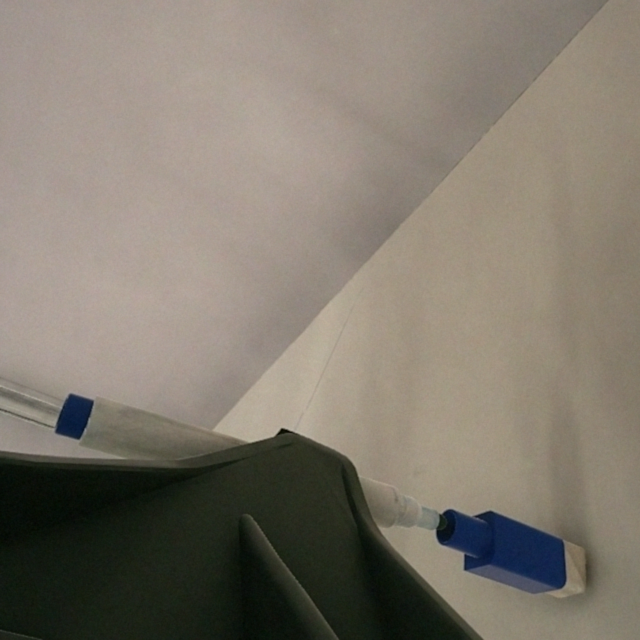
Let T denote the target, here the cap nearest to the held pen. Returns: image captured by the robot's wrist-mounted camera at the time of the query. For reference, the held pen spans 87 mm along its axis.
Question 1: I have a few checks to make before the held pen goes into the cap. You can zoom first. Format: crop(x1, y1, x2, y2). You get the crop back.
crop(360, 430, 540, 610)
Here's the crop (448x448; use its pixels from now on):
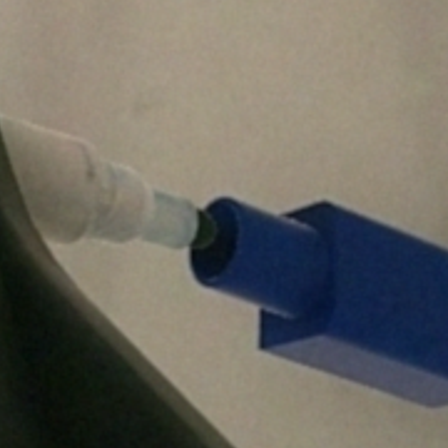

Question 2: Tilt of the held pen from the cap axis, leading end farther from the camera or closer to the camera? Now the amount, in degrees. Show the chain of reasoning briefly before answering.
If it were straight, the held pen would be seen about 56° from end-on
It's seen about 52° from end-on
Its rear end leans 56 - 52 = 4° closer to the camera, so its leading end points farther from the camera
=> farther, 4 deg

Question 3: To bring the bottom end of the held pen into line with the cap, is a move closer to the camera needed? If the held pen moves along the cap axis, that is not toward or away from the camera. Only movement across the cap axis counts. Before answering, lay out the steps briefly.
Leading end at (212, 232), cap at (214, 240)
Gap along the axis ≈ 5.9 mm
Pushed straight in, it lands at (263, 251)
Its miss has a component of 50.6 px closer to the camera
Scale that way ≈ 6.26 px/mm
Offset = 50.6 / 6.26 = 8.1 mm
=> no

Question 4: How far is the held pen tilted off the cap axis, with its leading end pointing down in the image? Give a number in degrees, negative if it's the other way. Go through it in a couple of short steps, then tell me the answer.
Leading end at (212, 232)
10 mm back along its center line: (124, 207)
If it were straight, that would be at (122, 199)
The difference has a component of 6.7 px down in the image
At about 11.45 px/mm, that's 6.7 / 11.45 = 0.6 mm
Its rear end leans asin(0.6 / 10) = 3° that way, so its leading end points up in the image
=> -3
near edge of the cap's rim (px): (235, 248)
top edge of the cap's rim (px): (225, 203)
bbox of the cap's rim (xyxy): [191, 203, 238, 278]
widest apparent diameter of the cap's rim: 78 px
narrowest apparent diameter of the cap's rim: 43 px
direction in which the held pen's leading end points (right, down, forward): [0.86, 0.35, 0.37]
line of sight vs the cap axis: 56 deg
